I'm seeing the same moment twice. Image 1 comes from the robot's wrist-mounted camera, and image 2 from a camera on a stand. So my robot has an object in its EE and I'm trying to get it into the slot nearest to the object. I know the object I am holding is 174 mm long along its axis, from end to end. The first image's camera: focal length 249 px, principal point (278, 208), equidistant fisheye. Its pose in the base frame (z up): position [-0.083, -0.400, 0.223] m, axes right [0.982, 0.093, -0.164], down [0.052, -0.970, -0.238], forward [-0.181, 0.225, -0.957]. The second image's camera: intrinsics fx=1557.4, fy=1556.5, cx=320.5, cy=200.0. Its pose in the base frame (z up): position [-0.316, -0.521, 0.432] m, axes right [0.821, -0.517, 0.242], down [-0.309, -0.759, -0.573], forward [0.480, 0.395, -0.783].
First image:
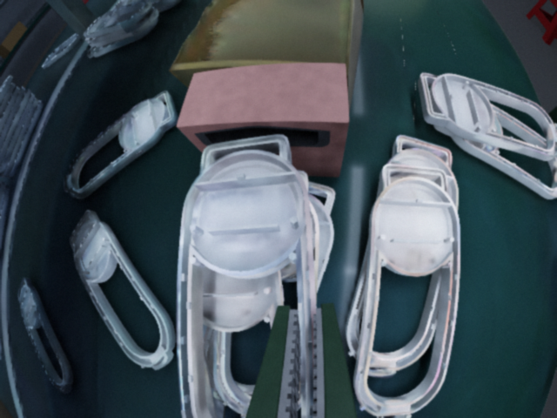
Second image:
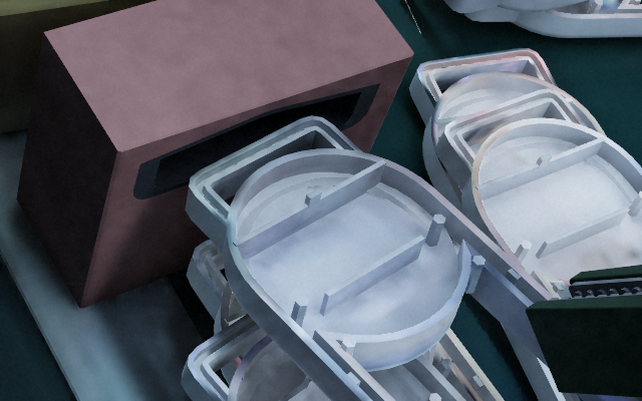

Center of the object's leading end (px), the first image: (246, 144)
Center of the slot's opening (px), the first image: (260, 136)
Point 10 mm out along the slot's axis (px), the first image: (257, 152)
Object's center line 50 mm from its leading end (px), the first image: (244, 231)
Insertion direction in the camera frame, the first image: [0.09, -0.97, 0.23]
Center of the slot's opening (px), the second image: (260, 137)
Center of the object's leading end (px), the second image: (248, 157)
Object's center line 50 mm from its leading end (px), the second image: (372, 277)
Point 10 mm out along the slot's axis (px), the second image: (278, 164)
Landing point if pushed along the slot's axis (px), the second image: (238, 143)
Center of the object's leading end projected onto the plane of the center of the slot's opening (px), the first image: (247, 136)
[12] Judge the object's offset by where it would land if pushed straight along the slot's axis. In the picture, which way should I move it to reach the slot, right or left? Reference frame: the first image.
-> right
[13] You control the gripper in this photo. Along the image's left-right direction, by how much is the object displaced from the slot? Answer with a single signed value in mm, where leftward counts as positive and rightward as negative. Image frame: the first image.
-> +7 mm
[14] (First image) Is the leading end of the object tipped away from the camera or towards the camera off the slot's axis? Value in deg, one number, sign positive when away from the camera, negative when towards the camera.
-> 10
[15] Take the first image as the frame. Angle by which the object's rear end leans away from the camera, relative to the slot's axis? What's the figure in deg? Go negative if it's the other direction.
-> -10
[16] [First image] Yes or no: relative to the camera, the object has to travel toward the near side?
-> Yes
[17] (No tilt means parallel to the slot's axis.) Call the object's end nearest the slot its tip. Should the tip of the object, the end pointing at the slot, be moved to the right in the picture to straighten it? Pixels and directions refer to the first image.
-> Yes
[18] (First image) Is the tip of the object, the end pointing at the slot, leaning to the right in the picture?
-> No
